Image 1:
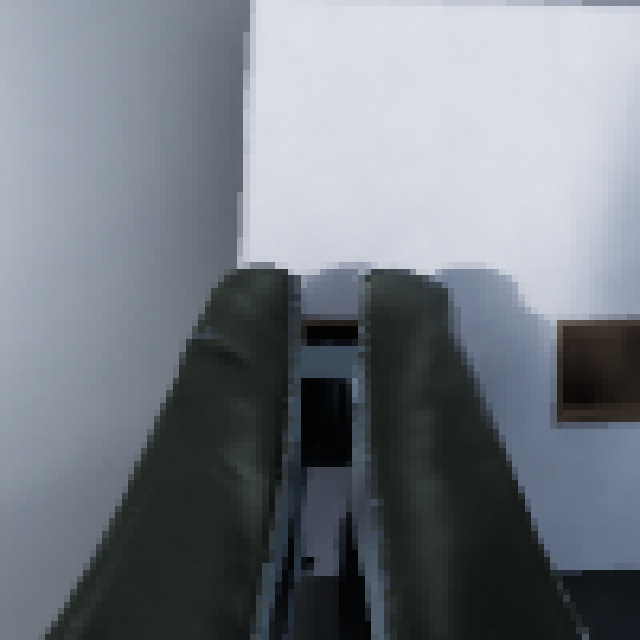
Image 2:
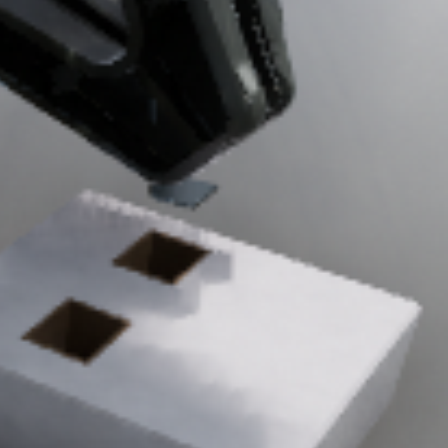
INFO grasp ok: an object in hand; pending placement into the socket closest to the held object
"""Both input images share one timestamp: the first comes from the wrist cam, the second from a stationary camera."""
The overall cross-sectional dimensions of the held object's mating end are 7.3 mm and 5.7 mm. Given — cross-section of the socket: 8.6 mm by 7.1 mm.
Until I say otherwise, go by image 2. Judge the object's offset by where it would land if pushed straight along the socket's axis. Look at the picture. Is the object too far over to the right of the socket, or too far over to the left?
right
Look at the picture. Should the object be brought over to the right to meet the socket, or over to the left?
left
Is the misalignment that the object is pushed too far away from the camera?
Yes
